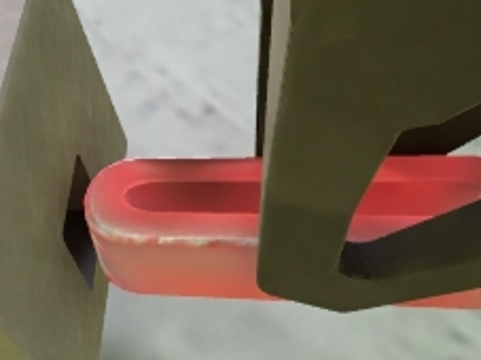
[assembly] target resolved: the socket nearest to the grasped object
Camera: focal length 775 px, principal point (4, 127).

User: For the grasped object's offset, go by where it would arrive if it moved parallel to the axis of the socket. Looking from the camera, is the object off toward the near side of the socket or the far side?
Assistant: Near side

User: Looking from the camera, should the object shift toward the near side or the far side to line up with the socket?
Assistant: Far side

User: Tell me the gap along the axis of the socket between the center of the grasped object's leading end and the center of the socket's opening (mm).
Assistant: 2.7

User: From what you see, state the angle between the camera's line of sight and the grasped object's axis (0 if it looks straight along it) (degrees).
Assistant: 79

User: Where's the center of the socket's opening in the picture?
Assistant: (84, 221)

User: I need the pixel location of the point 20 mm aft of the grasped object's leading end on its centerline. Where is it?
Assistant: (213, 226)

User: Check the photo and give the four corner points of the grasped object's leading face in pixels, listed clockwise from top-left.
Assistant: (86, 171), (102, 226), (96, 273), (79, 221)

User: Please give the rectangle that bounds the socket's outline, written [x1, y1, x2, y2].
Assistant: [61, 151, 104, 292]

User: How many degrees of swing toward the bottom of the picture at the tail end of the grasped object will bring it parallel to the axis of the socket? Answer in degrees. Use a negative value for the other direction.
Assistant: -3

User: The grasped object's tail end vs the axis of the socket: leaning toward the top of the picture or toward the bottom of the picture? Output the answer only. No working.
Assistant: down

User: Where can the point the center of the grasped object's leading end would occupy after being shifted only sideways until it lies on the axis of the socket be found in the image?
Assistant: (99, 221)

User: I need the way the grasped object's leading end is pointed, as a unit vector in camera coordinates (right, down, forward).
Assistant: [-0.95, 0.02, 0.31]

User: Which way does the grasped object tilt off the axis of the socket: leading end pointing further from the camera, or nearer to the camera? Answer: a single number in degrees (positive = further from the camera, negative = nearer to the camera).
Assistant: -6

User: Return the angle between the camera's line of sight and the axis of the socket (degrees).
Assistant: 72

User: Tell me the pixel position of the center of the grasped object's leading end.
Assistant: (92, 223)

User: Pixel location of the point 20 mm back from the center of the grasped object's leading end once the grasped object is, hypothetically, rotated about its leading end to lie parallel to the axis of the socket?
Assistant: (211, 219)

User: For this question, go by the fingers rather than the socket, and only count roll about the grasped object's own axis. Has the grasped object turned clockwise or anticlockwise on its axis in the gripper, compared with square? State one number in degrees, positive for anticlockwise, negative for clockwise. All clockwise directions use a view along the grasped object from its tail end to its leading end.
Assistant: 1

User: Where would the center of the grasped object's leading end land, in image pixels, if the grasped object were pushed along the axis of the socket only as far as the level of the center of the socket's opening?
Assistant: (76, 224)
